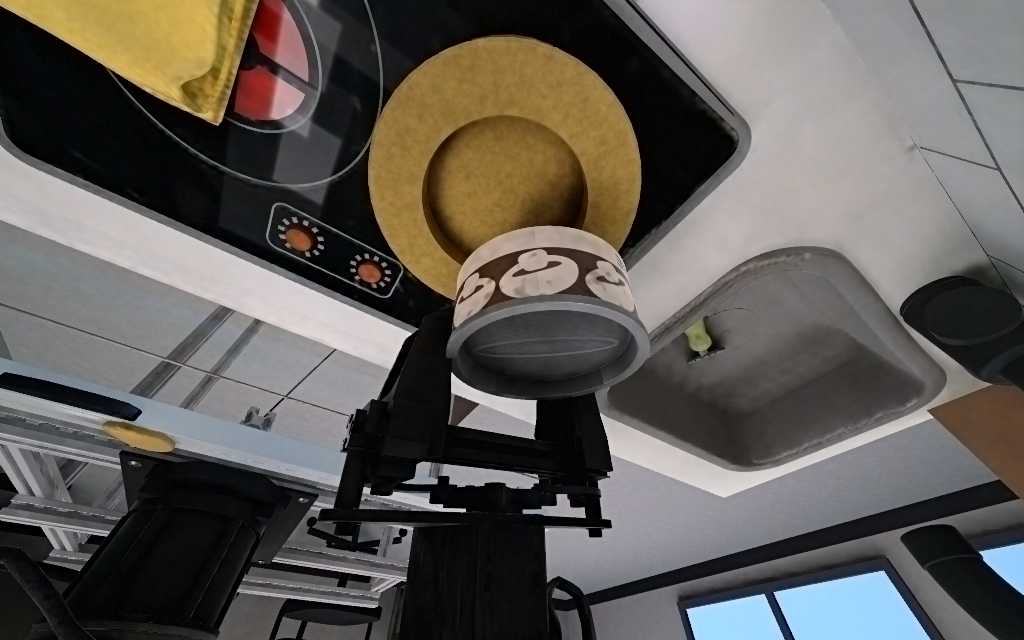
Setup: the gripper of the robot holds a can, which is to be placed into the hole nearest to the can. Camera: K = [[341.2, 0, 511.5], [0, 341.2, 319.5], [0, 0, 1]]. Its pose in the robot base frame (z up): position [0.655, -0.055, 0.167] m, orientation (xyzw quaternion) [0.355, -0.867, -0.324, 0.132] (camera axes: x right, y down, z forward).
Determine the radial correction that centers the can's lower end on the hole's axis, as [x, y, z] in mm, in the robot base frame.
[25.1, -6.0, 0.0]
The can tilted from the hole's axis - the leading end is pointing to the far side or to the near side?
near side
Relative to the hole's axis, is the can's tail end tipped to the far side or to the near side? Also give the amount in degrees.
far side, 14°
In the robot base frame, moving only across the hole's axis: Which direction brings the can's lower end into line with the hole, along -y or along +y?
-y
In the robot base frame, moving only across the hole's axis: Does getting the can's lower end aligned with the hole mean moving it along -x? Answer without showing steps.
no
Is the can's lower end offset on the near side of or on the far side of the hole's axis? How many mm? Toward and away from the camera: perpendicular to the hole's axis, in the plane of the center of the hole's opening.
far side, 22.6 mm
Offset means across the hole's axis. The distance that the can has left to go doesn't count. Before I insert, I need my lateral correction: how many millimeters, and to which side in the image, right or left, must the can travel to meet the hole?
12.3 mm, left
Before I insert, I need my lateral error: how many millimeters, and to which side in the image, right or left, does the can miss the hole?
12.3 mm, right
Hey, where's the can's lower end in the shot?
(540, 291)
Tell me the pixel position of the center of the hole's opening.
(505, 209)
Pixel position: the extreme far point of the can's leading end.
(539, 335)
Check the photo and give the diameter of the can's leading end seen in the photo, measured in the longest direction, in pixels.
169 px
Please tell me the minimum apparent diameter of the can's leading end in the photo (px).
109 px
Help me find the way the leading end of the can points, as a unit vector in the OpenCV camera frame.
[-0.01, -0.82, 0.57]
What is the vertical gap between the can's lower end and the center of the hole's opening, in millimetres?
24.9 mm
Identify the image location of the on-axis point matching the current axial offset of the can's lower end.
(503, 239)
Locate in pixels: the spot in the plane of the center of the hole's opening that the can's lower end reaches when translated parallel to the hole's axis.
(536, 257)
